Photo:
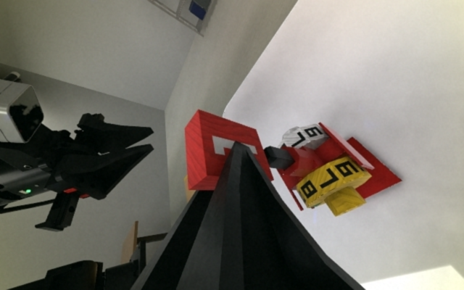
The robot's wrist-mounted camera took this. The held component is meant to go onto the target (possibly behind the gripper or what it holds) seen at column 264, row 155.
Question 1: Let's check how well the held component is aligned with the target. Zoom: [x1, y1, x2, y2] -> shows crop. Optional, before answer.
[180, 100, 280, 200]
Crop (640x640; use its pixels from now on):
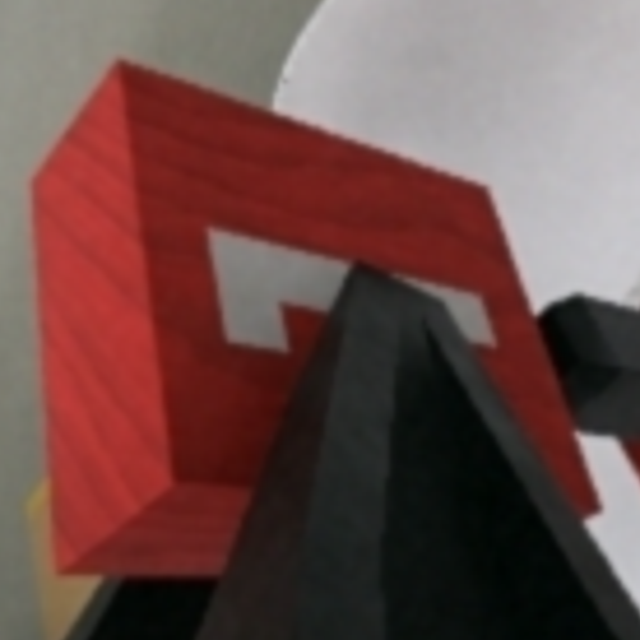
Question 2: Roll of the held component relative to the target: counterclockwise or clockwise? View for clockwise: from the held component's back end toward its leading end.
Clockwise
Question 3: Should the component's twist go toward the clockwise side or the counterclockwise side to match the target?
counterclockwise
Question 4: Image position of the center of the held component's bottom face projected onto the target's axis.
(496, 346)
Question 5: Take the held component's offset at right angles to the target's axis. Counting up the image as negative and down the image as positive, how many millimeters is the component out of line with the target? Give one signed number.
+3.3 mm
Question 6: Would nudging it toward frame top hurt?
No
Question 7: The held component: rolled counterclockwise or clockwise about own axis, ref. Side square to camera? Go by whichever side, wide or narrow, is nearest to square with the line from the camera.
Counterclockwise
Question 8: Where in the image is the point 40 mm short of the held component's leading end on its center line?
(170, 318)
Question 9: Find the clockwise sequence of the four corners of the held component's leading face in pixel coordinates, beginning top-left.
(386, 270), (489, 185), (605, 511), (471, 576)
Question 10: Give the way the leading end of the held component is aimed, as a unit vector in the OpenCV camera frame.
[0.77, 0.18, 0.61]
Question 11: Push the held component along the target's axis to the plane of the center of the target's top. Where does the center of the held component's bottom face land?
(523, 380)
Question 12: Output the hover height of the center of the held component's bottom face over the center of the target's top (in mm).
7.2 mm
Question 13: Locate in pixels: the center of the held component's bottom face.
(480, 373)
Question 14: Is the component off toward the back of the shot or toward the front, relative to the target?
Toward the back
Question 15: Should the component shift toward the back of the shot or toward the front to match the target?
Toward the front
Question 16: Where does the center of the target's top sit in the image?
(539, 354)
